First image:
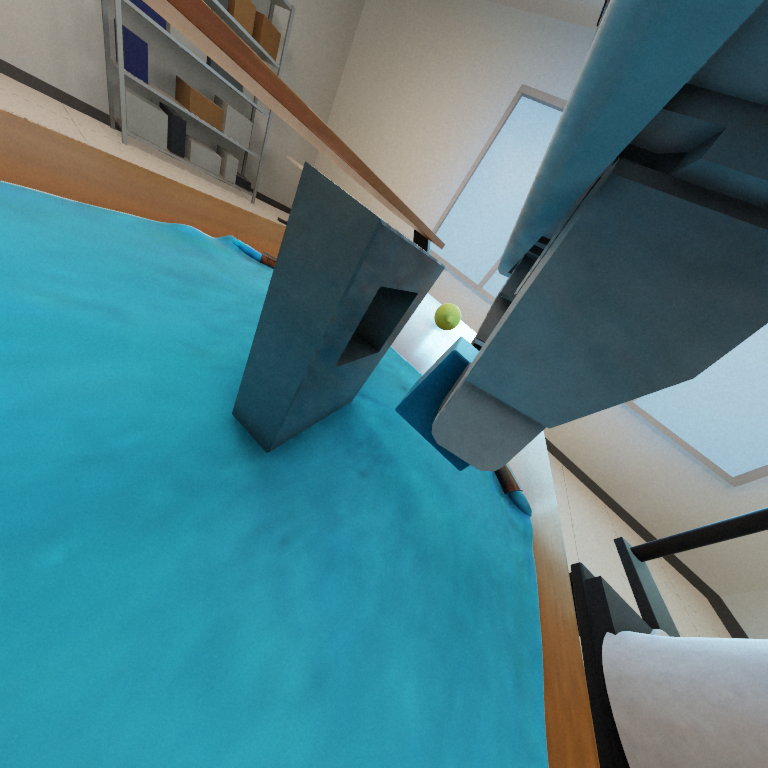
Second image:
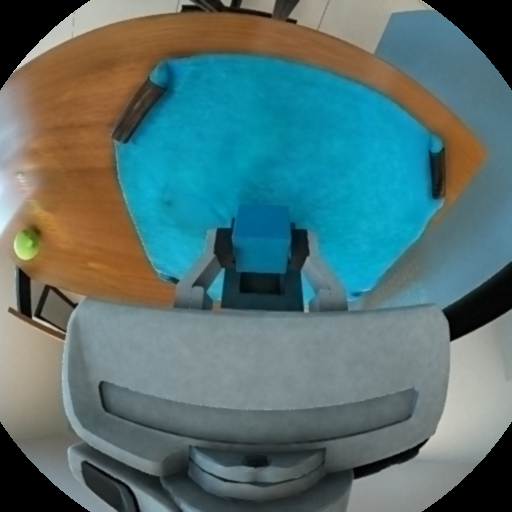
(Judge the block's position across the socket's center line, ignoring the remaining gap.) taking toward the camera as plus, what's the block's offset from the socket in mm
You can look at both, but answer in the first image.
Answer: -2.3 mm
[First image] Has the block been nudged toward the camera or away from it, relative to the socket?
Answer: Away from it
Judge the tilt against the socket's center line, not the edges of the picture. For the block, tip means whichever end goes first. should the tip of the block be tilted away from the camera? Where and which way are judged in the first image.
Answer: yes
